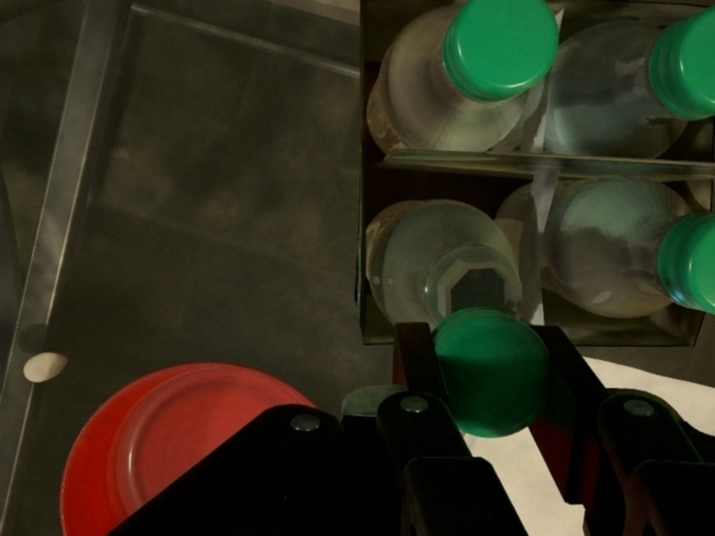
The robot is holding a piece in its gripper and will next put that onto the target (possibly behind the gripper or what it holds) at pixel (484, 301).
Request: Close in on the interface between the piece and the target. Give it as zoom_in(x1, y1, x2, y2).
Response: zoom_in(330, 170, 630, 470)
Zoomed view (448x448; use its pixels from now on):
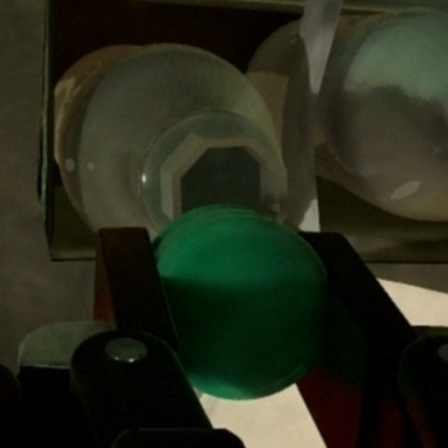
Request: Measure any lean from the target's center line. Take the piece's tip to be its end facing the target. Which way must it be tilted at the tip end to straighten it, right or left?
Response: left
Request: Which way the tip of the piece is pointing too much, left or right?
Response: It points too much to the right.
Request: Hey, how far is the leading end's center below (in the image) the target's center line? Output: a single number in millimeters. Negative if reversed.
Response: 11
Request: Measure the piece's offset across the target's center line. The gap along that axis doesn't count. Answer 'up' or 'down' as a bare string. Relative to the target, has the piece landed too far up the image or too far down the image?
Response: down
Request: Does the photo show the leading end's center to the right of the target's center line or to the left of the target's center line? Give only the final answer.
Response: left
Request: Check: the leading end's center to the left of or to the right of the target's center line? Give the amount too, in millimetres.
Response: left, 5 mm
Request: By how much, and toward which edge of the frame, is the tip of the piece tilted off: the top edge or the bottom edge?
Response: 2° toward the bottom edge
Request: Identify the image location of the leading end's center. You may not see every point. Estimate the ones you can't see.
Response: (222, 288)
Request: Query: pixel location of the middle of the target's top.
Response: (230, 196)
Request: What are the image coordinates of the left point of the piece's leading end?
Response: (136, 288)
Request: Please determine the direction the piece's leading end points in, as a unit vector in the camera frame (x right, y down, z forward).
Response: [-0.01, -0.06, 1.00]
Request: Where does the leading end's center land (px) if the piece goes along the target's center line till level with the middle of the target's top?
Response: (201, 265)
